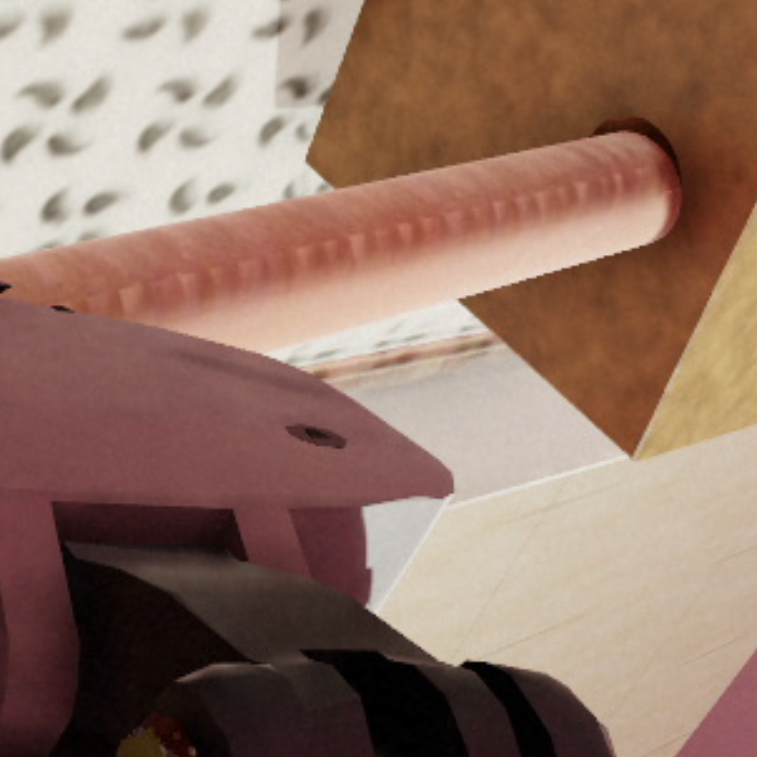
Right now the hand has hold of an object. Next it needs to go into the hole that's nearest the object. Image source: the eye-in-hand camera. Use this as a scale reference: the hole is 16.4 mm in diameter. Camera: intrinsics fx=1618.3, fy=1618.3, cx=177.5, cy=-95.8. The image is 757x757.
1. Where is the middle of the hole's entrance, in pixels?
[629, 174]

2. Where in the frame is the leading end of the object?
[630, 187]

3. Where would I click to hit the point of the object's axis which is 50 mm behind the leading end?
[386, 247]

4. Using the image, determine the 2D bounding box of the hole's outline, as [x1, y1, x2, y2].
[581, 115, 680, 234]

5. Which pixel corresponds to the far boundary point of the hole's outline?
[582, 181]

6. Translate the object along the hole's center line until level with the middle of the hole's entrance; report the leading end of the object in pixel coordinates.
[643, 186]

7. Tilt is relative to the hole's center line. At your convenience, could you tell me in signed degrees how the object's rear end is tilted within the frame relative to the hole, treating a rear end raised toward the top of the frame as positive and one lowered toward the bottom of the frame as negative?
-3°

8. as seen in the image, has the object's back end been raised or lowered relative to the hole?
it's been lowered.

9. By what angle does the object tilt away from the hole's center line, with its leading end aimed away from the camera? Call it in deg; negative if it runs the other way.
2

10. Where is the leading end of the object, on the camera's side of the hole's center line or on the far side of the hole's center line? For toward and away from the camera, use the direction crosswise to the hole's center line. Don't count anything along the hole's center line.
Camera's side

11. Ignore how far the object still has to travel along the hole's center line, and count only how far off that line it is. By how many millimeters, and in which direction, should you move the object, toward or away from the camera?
1.9 mm away from the camera
